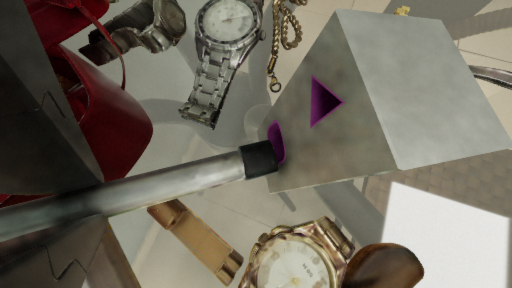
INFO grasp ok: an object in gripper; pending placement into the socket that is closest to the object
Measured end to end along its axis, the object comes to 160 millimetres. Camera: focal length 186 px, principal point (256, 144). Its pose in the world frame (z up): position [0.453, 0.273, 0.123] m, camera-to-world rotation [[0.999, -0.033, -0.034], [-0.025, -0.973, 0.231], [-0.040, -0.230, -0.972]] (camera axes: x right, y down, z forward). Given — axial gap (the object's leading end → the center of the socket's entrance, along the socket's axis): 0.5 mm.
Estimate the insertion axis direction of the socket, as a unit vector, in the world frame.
[0.95, 0.15, -0.29]
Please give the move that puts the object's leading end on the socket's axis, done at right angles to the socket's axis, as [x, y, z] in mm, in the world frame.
[0.7, 4.5, 4.6]
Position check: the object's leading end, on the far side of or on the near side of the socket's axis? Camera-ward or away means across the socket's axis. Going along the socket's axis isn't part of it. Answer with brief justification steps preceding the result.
Leading end at (272, 156), socket at (275, 143)
Gap along the axis ≈ 0.5 mm
Pushed straight in, it lands at (273, 155)
Its miss has a component of 3.3 px to the far side
Scale that way ≈ 0.86 px/mm
Offset = 3.3 / 0.86 = 3.8 mm
Final answer: Far side
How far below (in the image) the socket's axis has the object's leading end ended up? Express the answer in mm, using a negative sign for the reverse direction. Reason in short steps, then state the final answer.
Leading end at (272, 156), socket at (275, 143)
Gap along the axis ≈ 0.5 mm
Pushed straight in, it lands at (273, 155)
Its miss has a component of 12.0 px toward the bottom of the picture
Scale that way ≈ 2.3 px/mm
Offset = 12.0 / 2.3 = 5.2 mm
Final answer: 5.2
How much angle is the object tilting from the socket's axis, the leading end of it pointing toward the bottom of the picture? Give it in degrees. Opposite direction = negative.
-7
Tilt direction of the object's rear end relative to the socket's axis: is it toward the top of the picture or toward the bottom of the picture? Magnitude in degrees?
Down, 7°
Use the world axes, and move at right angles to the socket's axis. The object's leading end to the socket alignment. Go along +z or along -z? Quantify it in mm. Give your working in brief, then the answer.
Move toward the bottom of the picture ≈ -5.2 mm, along [0.10, -0.98, -0.19]
Move to the far side ≈ -3.9 mm, along [-0.31, 0.15, -0.94]
z: -5.2 × -0.19 + -3.9 × -0.94 = 4.7 mm
Final answer: +z, 4.7 mm
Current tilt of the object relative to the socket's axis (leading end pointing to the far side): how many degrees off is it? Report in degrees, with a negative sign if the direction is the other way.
-3
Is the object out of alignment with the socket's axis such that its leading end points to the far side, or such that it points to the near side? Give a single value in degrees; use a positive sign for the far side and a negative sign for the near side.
-3
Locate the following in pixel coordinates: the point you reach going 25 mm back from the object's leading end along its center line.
(216, 170)
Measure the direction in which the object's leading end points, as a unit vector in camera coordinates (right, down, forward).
[0.95, -0.23, 0.23]
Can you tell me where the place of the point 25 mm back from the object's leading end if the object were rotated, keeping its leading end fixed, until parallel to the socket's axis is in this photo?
(215, 164)
